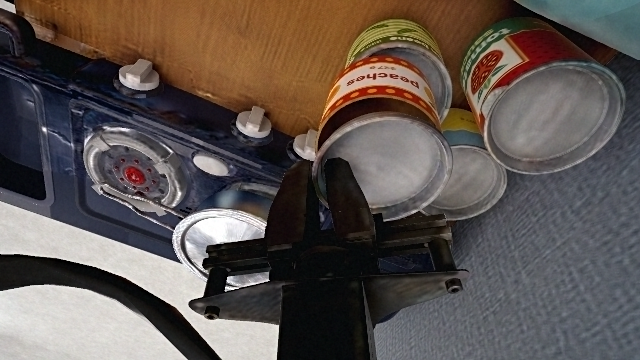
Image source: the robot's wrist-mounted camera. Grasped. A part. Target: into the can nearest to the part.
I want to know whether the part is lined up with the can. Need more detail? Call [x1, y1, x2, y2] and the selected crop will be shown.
[280, 70, 540, 330]
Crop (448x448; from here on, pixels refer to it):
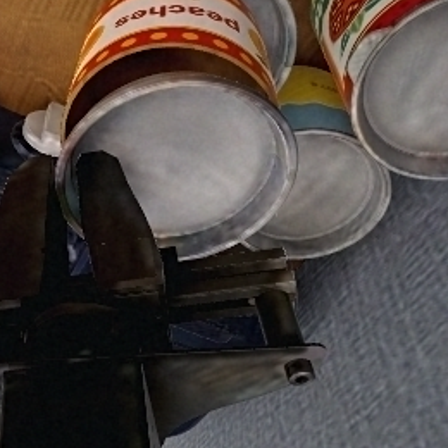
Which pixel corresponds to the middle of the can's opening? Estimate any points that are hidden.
[168, 143]
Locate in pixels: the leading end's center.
[170, 161]
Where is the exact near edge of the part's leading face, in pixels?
[174, 70]
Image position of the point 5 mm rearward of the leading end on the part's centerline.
[173, 173]
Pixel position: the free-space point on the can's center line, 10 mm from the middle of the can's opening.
[168, 163]
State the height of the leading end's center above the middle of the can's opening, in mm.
9.1
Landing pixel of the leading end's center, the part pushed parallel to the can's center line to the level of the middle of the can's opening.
[170, 144]
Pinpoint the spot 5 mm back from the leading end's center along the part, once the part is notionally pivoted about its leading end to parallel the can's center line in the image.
[170, 172]
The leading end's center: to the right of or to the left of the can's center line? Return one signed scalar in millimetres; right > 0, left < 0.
0.6
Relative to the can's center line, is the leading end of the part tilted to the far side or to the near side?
Near side
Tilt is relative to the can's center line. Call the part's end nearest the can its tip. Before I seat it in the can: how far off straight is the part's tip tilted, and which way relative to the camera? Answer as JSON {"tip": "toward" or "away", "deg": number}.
{"tip": "toward", "deg": 5}
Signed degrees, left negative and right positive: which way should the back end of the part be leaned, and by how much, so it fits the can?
-9°
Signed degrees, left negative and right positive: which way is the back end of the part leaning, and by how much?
+9°
